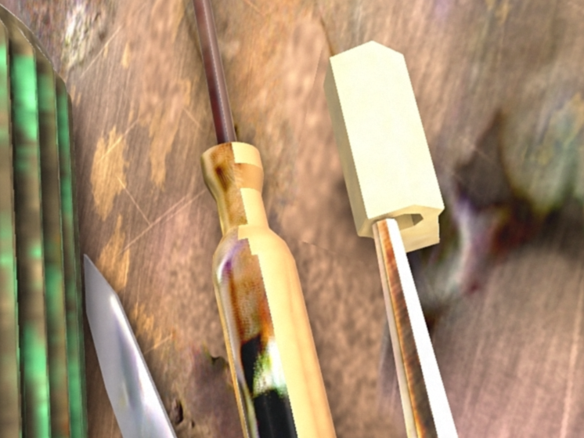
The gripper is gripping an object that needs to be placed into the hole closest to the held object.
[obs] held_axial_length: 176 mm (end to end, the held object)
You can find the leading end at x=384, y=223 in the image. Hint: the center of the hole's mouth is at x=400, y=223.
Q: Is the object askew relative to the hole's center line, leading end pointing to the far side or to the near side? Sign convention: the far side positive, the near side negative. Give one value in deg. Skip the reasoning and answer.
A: -1
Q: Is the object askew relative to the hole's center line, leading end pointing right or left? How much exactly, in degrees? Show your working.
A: Leading end at x=384, y=223
30 mm back along its center line: x=412, y=347
If it were straight, that would be at x=414, y=346
The difference has a component of 2.4 px left
At about 4.42 px/mm, that's 2.4 / 4.42 = 0.5 mm
Its tail end leans asin(0.5 / 30) = 1° that way, so its leading end points right
Answer: right, 1 degree
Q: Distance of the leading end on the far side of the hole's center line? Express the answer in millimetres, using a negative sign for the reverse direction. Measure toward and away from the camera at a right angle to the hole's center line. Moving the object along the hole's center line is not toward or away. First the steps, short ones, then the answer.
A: Leading end at x=384, y=223, hole at x=400, y=223
Gap along the axis ≈ 1.0 mm
Pushed straight in, it lands at x=383, y=219
Its miss has a component of 7.7 px to the near side
Scale that way ≈ 1.36 px/mm
Offset = 7.7 / 1.36 = 5.7 mm
Answer: -5.7
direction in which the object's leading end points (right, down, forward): [-0.21, -0.96, 0.19]
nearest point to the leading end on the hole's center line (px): x=401, y=226
